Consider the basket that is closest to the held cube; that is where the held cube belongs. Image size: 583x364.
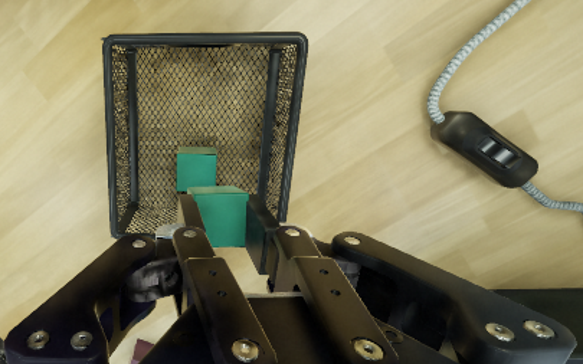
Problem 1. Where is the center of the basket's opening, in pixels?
(197, 149)

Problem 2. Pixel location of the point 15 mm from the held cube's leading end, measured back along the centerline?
(216, 216)

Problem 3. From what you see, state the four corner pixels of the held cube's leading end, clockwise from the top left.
(186, 186), (235, 185), (233, 233), (186, 234)

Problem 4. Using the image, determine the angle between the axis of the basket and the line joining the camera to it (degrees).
11

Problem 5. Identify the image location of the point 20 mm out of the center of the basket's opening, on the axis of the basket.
(196, 157)

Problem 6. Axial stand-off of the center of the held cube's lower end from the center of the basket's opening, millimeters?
Hard to tell when looking along the axis: probably 1 to 21 mm. A side view would help.

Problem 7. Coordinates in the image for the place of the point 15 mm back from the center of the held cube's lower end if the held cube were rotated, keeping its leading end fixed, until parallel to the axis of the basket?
(210, 220)

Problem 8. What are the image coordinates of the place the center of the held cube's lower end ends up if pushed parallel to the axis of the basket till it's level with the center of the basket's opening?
(210, 203)

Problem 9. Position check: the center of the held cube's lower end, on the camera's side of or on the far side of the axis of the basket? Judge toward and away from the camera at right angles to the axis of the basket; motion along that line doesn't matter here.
Far side

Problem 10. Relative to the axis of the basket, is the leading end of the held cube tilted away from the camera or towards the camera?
Away

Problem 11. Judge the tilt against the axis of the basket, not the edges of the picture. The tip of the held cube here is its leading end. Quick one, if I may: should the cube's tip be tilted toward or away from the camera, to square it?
Toward

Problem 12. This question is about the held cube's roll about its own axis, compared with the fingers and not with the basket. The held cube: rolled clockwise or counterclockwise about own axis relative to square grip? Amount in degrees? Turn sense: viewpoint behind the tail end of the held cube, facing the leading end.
0°

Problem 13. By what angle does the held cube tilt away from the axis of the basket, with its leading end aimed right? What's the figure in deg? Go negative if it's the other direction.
-9

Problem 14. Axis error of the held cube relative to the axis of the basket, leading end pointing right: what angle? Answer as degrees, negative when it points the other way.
-9
